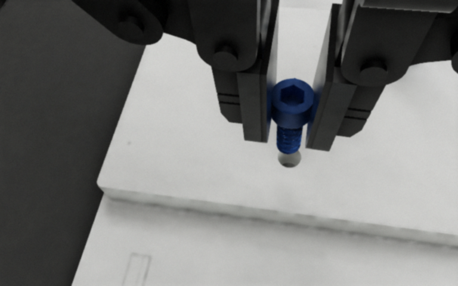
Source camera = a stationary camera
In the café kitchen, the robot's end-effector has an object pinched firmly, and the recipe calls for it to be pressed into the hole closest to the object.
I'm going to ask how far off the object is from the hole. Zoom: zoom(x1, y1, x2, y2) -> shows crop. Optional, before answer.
zoom(220, 70, 380, 230)
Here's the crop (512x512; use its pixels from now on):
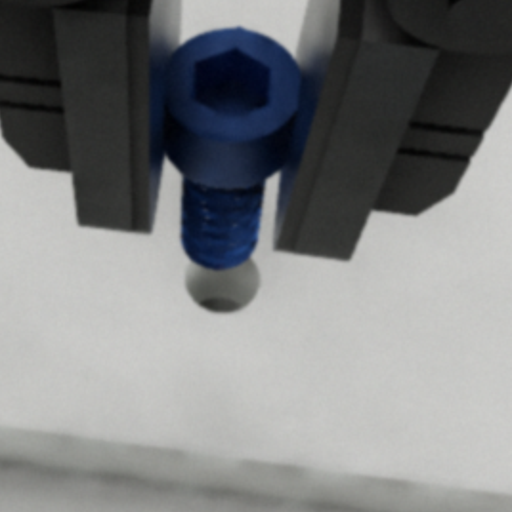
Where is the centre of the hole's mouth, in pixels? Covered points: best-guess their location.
(222, 278)
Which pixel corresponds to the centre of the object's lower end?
(218, 239)
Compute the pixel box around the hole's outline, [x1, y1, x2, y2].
[185, 246, 259, 311]
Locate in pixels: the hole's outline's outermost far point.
(224, 246)
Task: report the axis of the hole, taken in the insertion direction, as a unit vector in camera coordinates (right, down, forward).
[0.10, 0.49, 0.87]
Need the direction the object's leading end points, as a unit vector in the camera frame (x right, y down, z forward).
[0.09, 0.50, 0.86]
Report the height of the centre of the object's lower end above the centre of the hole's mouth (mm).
20.2 mm
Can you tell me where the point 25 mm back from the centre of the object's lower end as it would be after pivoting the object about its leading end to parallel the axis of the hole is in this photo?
(226, 105)
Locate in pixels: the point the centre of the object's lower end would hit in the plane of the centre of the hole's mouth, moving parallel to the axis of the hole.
(214, 320)
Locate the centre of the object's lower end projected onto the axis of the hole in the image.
(227, 194)
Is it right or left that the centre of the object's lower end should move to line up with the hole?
right
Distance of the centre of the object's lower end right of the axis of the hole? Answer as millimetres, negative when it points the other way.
-0.7
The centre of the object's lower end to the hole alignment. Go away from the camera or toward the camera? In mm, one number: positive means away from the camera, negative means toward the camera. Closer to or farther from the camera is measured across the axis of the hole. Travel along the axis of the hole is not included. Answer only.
5.7
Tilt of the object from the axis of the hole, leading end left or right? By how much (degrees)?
left, 1°
